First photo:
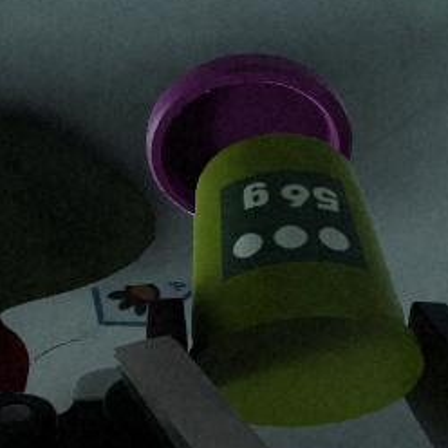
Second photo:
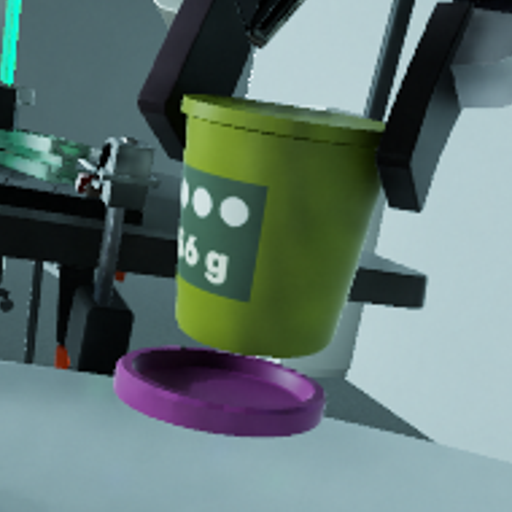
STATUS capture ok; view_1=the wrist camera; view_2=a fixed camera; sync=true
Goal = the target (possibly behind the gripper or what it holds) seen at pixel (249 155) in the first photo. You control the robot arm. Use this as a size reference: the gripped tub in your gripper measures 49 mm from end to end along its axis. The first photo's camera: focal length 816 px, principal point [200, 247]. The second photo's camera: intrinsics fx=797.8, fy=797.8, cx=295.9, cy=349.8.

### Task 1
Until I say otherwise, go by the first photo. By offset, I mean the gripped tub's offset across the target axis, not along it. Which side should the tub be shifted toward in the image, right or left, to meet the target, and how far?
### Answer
Left, 5 mm

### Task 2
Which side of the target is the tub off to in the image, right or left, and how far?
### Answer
Right, 5 mm

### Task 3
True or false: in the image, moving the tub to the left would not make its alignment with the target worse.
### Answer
True

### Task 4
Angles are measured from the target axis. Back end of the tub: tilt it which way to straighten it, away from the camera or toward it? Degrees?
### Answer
Toward the camera, 8°
